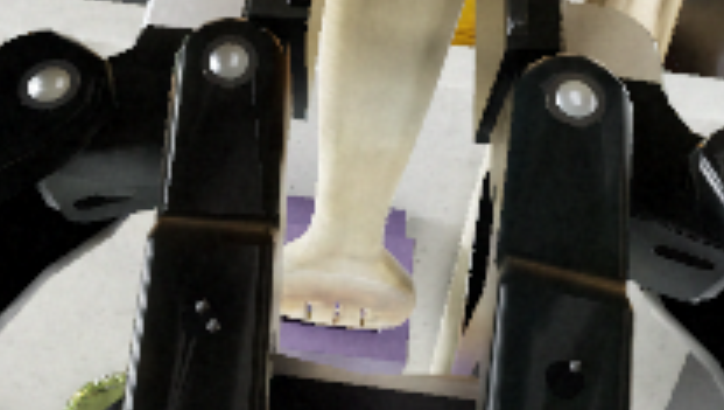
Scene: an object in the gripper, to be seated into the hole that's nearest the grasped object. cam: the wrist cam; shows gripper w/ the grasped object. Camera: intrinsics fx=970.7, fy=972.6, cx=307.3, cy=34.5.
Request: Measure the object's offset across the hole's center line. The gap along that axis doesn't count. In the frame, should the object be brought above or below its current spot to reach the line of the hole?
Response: Above

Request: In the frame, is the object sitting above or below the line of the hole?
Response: Below

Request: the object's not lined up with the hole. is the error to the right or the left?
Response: to the right

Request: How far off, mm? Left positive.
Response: -5.3 mm
